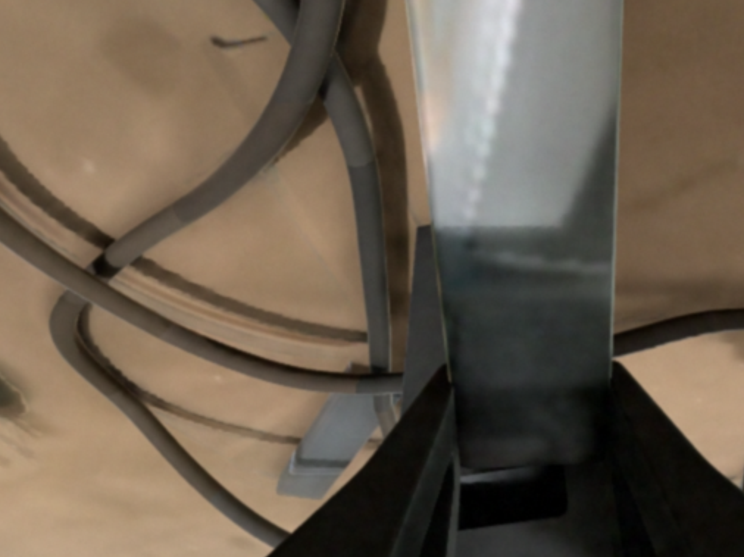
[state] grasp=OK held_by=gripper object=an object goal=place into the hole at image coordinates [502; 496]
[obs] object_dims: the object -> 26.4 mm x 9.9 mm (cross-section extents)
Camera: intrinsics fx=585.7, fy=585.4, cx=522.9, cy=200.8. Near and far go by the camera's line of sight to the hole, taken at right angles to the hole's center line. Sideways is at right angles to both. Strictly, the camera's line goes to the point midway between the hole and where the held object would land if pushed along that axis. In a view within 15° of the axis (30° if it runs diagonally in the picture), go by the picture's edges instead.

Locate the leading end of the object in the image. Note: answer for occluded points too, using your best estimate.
(533, 443)
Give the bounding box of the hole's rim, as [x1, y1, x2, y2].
[438, 461, 569, 533]
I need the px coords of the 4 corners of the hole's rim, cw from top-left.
(440, 479), (563, 461), (569, 514), (438, 533)
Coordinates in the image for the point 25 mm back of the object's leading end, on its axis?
(528, 327)
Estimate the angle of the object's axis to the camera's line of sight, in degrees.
43
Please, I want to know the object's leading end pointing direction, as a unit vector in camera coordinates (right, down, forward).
[0.04, 0.91, 0.41]
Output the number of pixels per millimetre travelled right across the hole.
5.0
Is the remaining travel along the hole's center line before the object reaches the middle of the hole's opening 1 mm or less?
no
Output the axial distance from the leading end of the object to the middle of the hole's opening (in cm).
2.31
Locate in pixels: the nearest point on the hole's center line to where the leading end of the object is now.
(472, 452)
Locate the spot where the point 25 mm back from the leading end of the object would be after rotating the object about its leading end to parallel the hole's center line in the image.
(500, 374)
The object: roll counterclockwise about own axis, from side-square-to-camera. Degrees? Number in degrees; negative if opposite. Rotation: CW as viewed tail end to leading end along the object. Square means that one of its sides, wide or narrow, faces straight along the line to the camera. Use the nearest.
0
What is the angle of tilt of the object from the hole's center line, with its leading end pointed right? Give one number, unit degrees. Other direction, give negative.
-18
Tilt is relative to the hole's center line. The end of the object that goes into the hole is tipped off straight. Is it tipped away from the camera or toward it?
toward
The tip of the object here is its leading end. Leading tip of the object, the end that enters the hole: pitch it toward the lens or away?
Away
